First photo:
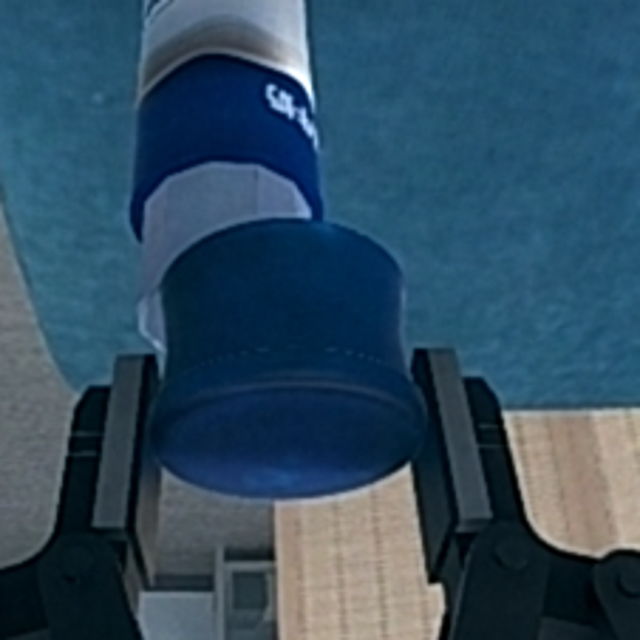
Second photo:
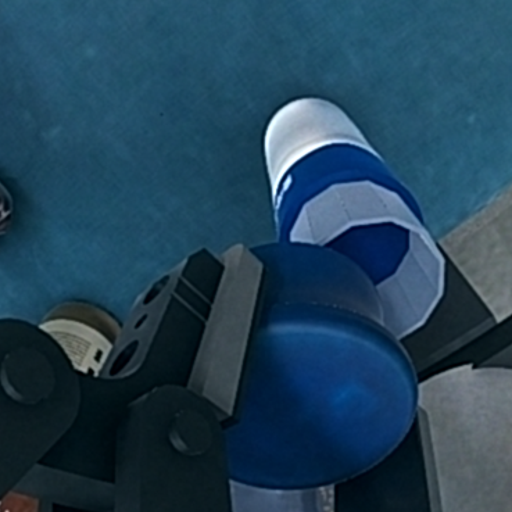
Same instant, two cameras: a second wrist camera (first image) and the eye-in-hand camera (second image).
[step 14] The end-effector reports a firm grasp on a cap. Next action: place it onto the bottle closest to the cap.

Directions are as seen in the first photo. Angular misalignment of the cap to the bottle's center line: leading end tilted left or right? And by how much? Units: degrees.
right, 1°
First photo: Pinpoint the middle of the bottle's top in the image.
(227, 320)
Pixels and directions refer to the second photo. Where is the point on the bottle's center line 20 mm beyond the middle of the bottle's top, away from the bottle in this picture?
(391, 330)
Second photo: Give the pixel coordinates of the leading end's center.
(287, 327)
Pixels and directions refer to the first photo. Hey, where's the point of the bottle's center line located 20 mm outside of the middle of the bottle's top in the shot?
(229, 402)
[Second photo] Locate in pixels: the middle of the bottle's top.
(373, 287)
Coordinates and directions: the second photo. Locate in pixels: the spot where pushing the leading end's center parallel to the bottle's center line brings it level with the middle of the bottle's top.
(285, 308)
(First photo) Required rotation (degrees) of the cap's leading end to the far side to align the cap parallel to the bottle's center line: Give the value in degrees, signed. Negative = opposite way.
-1
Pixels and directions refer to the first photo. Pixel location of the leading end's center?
(282, 297)
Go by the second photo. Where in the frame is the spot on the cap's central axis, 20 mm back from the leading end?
(292, 381)
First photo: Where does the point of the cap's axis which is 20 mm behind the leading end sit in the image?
(286, 389)
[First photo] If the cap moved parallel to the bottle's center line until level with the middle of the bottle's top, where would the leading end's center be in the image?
(280, 261)
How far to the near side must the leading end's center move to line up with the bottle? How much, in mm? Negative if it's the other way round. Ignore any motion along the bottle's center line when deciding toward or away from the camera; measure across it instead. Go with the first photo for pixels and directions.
-20.3
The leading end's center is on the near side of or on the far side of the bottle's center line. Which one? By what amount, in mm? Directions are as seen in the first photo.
near side, 20.3 mm
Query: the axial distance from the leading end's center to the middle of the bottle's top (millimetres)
8.6 mm
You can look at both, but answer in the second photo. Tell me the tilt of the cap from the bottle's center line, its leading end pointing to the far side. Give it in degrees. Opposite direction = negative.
-1
